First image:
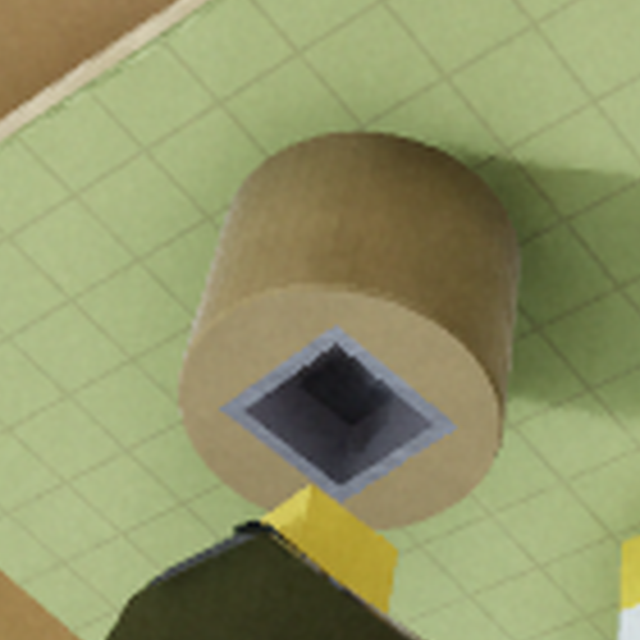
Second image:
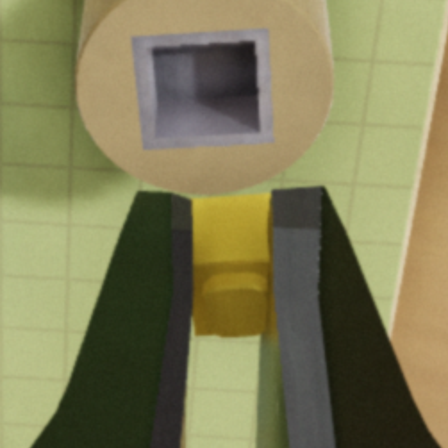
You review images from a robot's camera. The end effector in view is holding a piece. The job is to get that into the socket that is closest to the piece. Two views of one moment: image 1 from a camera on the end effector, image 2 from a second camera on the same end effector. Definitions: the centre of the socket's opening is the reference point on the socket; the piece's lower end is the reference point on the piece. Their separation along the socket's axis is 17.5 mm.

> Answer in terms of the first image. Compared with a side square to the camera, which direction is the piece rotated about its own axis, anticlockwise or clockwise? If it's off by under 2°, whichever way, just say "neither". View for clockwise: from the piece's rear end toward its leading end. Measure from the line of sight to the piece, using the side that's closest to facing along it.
clockwise
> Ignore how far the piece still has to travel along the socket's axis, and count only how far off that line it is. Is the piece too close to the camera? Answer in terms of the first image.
Yes.
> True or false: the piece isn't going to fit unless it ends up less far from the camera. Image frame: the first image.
False
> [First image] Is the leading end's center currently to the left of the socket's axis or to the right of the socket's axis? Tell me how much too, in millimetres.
0.2 mm right
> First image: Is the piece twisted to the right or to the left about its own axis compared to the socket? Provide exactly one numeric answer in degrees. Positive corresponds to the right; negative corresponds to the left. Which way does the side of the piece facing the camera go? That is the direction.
-1
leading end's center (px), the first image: (315, 543)
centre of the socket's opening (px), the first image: (338, 417)
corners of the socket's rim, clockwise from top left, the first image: (243, 410), (336, 343), (434, 425), (340, 486)
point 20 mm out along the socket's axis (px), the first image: (299, 616)
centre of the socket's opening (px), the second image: (203, 90)
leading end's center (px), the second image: (235, 231)
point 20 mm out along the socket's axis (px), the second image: (202, 213)
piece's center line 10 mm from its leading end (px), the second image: (236, 302)
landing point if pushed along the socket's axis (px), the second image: (233, 123)
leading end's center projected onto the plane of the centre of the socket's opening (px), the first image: (349, 372)
